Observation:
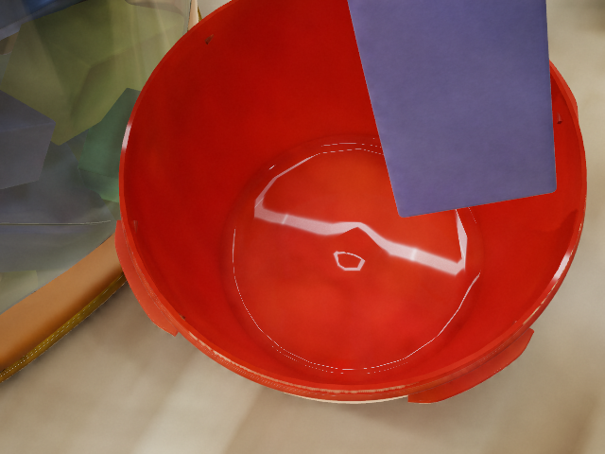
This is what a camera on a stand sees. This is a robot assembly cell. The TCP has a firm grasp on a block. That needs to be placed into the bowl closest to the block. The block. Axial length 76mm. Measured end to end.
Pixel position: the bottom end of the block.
(467,156)
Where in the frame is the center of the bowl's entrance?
(349,158)
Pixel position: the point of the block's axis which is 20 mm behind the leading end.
(458,95)
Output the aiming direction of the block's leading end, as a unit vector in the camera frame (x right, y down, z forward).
[0.24, 0.67, 0.70]
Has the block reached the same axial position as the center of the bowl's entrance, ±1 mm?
No
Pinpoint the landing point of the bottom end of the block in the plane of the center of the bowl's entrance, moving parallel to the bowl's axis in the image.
(454,207)
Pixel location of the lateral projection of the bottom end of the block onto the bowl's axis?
(348,103)
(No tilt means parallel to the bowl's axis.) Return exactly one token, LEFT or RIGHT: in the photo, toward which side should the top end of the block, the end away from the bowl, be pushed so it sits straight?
RIGHT
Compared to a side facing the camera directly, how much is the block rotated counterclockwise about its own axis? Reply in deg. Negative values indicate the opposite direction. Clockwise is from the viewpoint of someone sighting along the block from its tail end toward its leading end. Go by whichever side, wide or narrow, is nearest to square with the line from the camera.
1
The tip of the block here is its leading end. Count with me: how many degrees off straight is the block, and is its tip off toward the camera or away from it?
20 degrees, toward the camera.
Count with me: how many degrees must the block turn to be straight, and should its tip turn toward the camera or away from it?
20 degrees, away from the camera.
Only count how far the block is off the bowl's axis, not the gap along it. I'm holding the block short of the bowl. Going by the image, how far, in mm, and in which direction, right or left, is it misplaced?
31.6 mm, right
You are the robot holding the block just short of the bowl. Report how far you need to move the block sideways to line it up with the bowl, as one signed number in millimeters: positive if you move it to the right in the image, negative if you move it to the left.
-31.6 mm
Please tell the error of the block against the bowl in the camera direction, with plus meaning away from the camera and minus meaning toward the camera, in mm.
-12.0 mm
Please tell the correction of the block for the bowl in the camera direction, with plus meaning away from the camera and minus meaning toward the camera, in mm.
+12.0 mm
